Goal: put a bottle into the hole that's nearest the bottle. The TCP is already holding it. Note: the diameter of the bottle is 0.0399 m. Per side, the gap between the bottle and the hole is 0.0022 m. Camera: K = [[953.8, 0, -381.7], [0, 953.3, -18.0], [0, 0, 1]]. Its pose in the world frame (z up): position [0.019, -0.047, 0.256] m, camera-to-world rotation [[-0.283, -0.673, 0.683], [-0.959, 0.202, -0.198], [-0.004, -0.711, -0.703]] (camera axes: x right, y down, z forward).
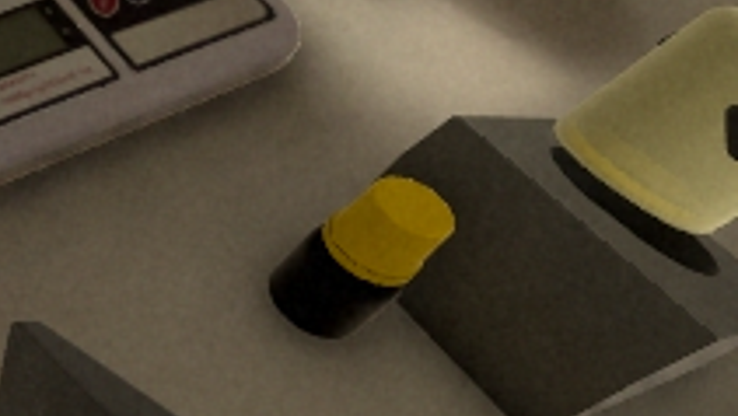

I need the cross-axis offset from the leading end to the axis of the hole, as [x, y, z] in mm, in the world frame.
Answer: [-6.2, -2.5, -1.1]
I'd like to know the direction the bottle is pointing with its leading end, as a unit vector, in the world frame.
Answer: [-0.02, 0.40, -0.91]
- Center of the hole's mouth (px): (631, 207)
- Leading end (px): (623, 178)
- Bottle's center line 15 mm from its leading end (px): (675, 143)
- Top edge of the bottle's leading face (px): (552, 125)
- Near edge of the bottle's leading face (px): (608, 187)
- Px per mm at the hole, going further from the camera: 1.0
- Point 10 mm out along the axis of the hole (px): (667, 185)
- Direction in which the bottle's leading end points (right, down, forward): [-0.38, 0.75, 0.55]
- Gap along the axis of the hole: 5.2 mm
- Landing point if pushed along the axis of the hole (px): (606, 189)
